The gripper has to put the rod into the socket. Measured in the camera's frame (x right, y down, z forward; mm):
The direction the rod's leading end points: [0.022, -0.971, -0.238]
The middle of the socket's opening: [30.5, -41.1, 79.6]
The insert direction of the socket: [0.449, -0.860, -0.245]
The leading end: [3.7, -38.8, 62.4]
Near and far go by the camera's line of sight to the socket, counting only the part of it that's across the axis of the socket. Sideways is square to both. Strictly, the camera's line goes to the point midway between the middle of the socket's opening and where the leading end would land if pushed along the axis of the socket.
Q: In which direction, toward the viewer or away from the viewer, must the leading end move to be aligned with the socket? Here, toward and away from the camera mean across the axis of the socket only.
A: away
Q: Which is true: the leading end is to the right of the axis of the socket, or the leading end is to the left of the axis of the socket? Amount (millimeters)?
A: left, 23.5 mm
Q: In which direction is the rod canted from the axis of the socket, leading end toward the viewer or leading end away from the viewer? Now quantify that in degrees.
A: 0 degrees
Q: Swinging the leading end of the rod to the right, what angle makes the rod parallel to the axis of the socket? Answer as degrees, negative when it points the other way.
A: 25
